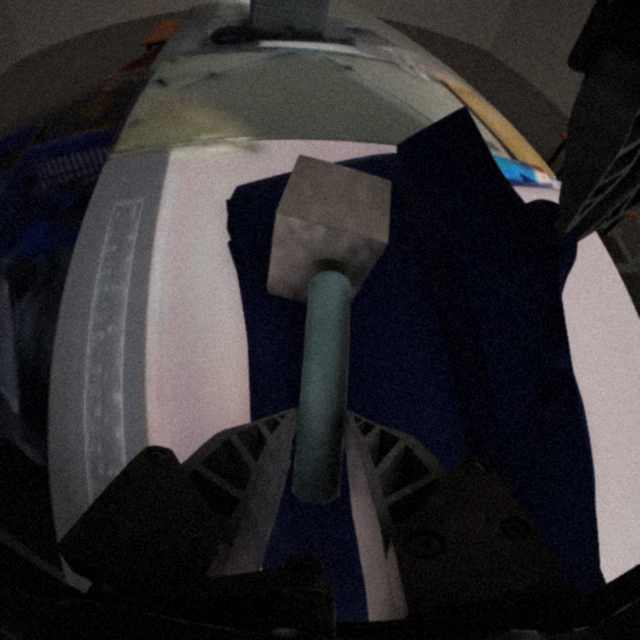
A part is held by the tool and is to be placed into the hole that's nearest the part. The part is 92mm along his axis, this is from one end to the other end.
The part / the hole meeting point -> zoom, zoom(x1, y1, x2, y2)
zoom(190, 190, 410, 410)
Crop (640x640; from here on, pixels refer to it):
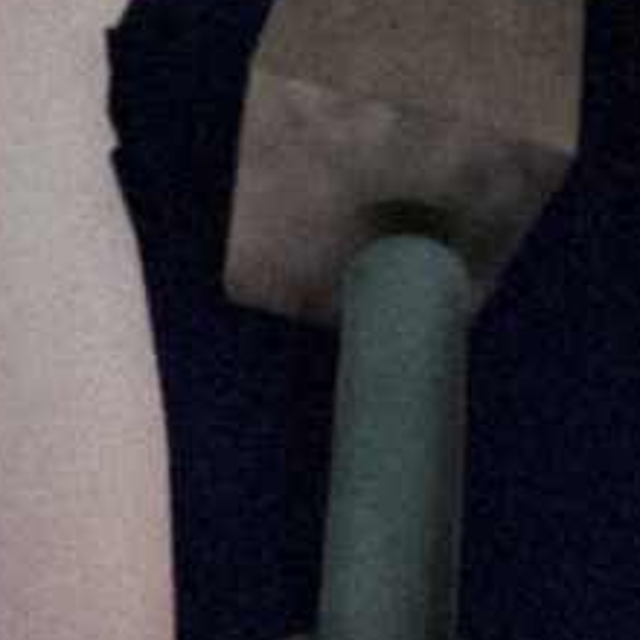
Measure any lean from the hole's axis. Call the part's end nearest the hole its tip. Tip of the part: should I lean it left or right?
Right.
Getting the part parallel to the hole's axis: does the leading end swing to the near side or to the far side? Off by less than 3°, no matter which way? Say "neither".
Far side
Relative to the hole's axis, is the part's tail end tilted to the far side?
Yes
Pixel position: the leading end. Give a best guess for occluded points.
x=408, y=253
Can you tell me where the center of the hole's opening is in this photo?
x=411, y=237
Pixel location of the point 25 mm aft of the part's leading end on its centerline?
x=398, y=411
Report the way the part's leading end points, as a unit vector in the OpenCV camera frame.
[0.07, -0.94, 0.34]
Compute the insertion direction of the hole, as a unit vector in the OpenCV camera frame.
[0.18, -0.88, 0.45]
